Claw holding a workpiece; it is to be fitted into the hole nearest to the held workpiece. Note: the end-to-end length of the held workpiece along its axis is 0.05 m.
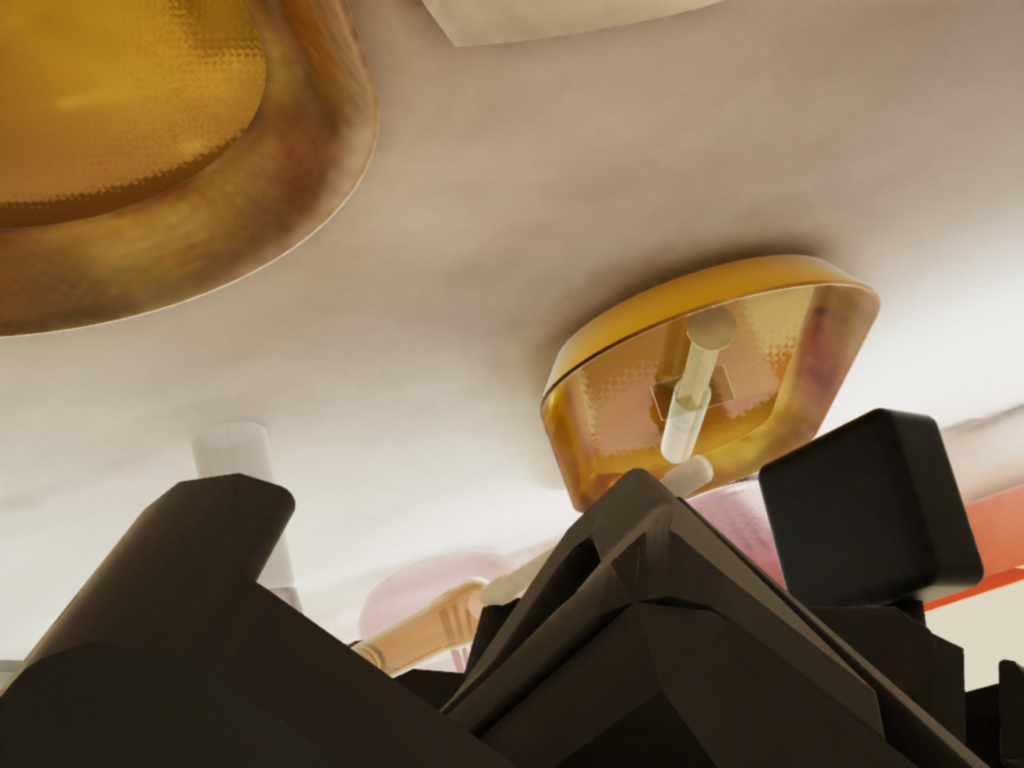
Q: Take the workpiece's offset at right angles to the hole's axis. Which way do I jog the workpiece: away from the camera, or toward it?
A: toward
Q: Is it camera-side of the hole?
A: No.
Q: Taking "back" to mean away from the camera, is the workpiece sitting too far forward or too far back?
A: too far back
